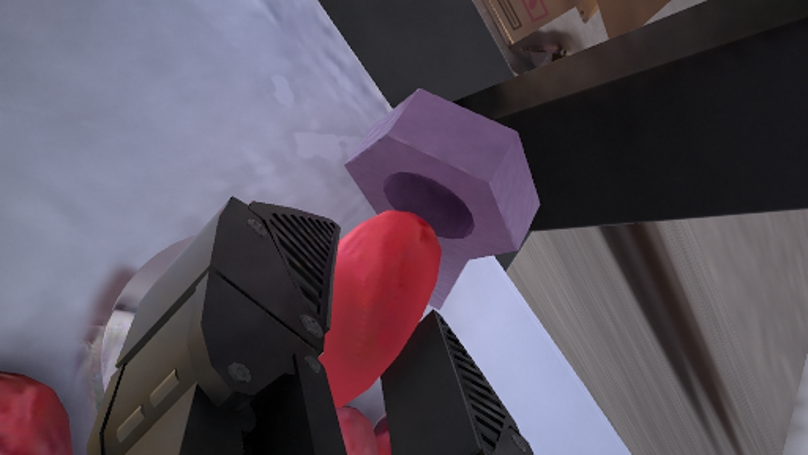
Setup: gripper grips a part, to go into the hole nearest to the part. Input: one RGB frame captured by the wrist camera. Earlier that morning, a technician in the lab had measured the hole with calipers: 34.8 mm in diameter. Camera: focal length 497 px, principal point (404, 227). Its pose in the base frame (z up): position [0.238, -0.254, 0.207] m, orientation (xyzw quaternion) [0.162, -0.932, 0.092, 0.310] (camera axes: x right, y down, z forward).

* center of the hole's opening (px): (427, 207)
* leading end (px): (421, 221)
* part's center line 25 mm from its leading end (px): (376, 280)
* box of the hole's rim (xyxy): [383, 172, 474, 239]
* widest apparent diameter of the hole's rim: 101 px
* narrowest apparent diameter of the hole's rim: 49 px
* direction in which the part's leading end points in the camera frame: [0.59, -0.78, 0.22]
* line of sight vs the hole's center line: 61 deg
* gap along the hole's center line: 0.58 cm
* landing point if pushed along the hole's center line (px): (429, 208)
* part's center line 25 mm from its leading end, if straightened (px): (385, 282)

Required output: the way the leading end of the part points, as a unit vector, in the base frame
[-0.29, -0.93, 0.24]

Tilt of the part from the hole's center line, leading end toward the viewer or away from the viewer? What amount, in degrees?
13 deg toward

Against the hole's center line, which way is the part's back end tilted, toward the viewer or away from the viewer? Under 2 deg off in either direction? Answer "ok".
away

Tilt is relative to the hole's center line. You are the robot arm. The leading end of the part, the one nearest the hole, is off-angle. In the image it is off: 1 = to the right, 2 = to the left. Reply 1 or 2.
1

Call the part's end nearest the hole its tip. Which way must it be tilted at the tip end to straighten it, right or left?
left

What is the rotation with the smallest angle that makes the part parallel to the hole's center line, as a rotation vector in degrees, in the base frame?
[13, -4, -1]

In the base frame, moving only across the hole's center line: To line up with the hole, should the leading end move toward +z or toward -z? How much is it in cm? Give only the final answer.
0.04 cm -z
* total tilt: 14 deg
